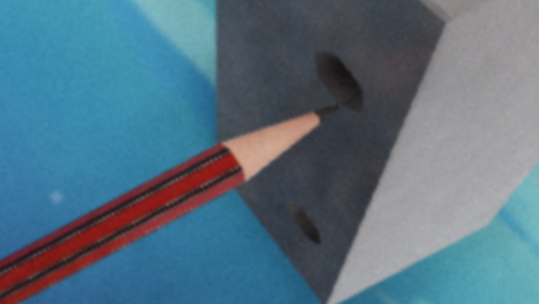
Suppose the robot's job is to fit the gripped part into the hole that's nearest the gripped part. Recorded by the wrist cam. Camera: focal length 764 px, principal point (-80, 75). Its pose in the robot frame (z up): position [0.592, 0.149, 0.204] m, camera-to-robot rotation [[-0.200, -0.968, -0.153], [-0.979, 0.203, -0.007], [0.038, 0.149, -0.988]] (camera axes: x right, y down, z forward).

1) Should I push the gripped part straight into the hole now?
Not yet. Move the gripped part 3 mm toward the top of the picture and 2 mm nearer to the camera. Then guide it straight in.
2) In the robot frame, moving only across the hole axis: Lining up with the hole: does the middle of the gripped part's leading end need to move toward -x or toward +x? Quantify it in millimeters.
4 mm +x
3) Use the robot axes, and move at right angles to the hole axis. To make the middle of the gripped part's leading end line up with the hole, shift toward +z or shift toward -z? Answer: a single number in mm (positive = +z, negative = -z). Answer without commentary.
1
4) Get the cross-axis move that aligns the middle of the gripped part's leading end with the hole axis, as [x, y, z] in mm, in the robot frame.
[3.7, 1.2, 0.9]
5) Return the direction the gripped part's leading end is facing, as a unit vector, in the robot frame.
[0.29, -0.96, -0.01]
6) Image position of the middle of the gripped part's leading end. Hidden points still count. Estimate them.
(339, 105)
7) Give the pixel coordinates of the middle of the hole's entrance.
(338, 81)
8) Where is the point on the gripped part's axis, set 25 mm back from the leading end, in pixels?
(198, 180)
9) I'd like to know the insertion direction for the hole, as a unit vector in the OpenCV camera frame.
[0.88, -0.48, -0.04]
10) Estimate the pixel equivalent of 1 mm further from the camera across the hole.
2.7
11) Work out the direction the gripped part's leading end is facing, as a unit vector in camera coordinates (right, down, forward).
[0.88, -0.48, -0.03]
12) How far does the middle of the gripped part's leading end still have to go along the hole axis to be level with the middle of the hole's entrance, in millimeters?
1 mm
